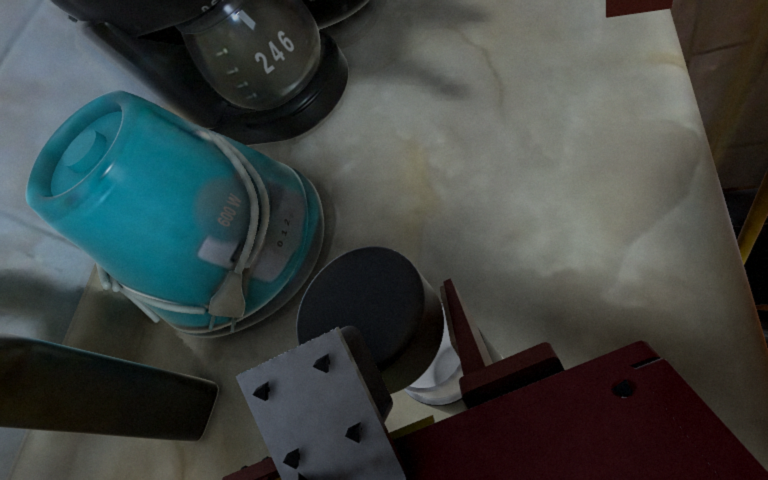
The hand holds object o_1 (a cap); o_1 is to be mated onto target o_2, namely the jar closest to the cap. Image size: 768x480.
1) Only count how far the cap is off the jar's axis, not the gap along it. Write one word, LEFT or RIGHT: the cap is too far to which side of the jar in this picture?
LEFT

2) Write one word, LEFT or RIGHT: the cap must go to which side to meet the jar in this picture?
RIGHT

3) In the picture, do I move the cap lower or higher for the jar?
Move it higher in the picture.

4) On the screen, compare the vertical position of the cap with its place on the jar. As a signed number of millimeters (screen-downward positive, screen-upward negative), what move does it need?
-2.4 mm

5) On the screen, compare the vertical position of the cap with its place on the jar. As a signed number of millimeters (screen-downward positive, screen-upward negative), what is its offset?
+2.4 mm

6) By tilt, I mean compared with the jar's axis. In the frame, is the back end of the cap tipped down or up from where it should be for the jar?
up

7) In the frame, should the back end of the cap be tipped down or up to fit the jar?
down
